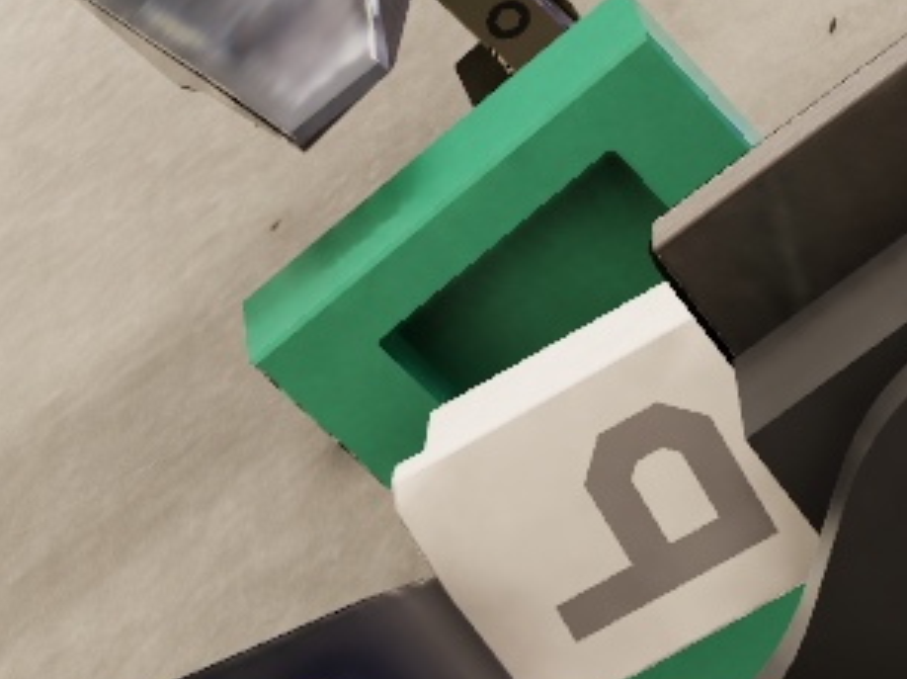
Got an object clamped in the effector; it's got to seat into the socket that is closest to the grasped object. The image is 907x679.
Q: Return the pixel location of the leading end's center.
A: (629, 459)
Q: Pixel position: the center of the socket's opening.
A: (585, 338)
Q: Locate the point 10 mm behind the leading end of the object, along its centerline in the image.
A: (632, 508)
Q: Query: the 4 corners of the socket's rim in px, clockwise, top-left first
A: (375, 342), (611, 147), (789, 334), (561, 519)
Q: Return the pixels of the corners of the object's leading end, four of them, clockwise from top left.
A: (428, 412), (688, 267), (829, 505), (571, 647)
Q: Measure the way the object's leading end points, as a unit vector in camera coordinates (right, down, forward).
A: [0.01, -0.15, 0.99]
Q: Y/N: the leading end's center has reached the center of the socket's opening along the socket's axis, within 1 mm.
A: No
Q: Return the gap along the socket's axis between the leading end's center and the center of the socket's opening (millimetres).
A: 24
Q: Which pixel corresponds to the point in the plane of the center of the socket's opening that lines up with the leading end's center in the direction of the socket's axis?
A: (574, 304)
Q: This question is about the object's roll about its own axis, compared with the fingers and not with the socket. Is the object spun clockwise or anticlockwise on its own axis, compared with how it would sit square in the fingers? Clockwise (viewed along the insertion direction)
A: Clockwise
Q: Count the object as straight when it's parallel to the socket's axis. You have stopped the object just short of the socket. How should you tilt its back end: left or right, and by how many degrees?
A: Right, 5.5°
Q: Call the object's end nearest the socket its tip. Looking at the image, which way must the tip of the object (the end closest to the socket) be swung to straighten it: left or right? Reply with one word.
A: left
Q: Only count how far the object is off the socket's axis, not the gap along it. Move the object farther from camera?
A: Yes
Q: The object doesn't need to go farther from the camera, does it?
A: Yes, it does.
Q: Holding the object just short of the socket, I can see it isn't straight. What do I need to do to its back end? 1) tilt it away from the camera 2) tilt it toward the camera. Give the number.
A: 1
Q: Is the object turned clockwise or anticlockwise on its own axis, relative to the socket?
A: Clockwise
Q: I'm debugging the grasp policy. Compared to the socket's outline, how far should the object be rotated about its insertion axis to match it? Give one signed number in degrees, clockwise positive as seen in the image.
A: -10.4°
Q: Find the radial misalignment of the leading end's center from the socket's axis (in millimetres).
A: 4
